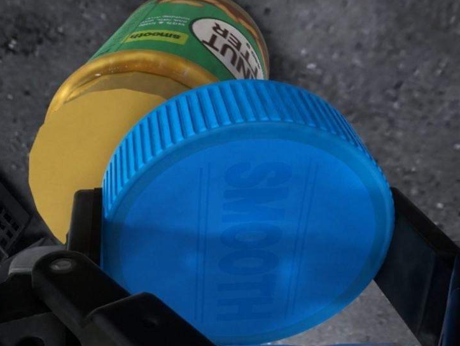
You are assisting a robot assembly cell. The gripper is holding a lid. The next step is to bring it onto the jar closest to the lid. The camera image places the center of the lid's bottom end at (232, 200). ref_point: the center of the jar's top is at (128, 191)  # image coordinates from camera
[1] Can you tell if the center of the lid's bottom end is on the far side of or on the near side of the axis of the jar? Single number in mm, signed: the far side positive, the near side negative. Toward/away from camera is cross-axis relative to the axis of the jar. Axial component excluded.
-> -17.5
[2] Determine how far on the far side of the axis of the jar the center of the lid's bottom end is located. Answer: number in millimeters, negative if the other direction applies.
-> -17.5
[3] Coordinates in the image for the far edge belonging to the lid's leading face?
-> (192, 293)
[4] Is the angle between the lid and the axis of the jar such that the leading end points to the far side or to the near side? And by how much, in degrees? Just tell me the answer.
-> 1° to the near side
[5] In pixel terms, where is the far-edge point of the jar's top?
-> (104, 270)
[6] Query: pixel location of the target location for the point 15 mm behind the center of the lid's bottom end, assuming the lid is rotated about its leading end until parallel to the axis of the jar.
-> (226, 231)
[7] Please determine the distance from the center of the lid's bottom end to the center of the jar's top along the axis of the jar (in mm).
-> 14.1
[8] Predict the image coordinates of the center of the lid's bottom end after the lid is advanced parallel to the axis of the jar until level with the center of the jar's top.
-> (237, 176)
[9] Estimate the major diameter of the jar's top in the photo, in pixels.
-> 216
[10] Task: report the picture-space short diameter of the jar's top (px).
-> 180
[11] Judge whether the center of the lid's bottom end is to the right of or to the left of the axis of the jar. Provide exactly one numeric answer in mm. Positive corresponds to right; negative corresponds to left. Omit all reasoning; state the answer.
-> 29.1
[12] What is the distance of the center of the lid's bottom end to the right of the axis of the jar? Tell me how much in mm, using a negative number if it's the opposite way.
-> 29.1
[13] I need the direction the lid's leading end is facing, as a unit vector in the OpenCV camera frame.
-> [-0.03, -0.58, 0.81]
